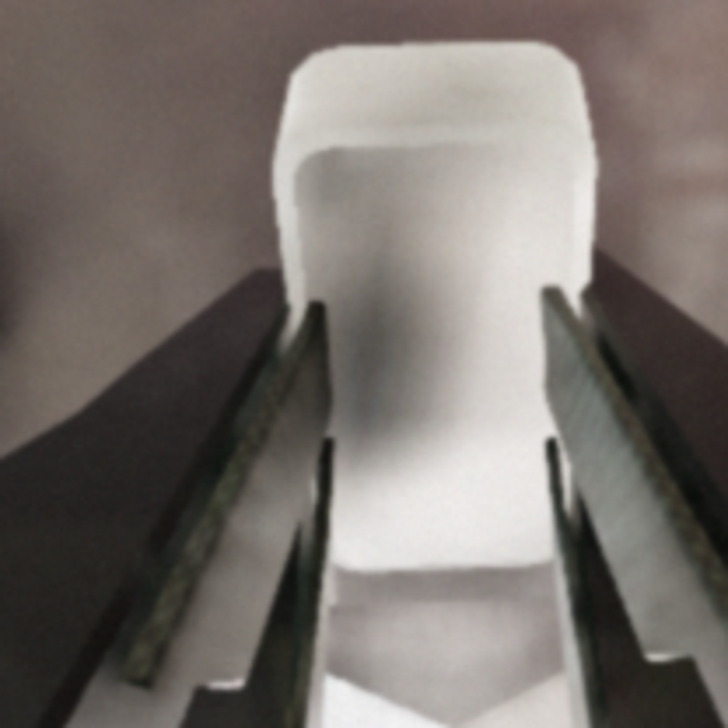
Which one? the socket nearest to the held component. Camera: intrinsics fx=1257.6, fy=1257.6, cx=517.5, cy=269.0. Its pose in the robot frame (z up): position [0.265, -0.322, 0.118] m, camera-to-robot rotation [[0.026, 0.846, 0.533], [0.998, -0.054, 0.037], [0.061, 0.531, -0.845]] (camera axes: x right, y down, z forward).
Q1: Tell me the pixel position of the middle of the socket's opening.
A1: (448, 537)
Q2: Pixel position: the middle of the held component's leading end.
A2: (446, 517)
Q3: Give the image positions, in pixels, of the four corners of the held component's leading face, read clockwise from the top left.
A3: (341, 467), (550, 461), (561, 572), (331, 580)
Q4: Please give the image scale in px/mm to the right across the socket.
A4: 10.9
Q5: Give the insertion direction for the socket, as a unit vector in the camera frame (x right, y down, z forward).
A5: [-0.03, 0.85, 0.53]
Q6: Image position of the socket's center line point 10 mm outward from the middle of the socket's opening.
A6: (448, 453)
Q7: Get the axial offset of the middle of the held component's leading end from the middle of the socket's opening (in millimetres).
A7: 6
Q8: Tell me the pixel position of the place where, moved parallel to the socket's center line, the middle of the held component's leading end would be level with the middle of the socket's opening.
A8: (446, 565)
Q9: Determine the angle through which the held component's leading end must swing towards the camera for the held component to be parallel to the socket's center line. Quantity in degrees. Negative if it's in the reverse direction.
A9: 4
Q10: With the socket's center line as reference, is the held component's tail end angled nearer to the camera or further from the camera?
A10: nearer
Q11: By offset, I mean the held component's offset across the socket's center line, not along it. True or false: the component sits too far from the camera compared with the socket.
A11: False
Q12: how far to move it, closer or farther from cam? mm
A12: farther, 4 mm
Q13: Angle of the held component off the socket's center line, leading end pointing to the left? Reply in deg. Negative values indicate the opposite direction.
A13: -1
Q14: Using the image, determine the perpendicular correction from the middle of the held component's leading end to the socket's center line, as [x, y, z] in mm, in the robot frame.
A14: [0.0, 0.2, -3.6]
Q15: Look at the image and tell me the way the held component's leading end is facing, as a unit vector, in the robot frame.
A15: [1.00, -0.03, -0.07]
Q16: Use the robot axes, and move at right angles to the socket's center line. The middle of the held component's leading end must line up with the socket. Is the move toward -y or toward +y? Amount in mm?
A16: 0 mm
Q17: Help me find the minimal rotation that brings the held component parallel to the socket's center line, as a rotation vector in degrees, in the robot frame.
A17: [0, -4, -1]
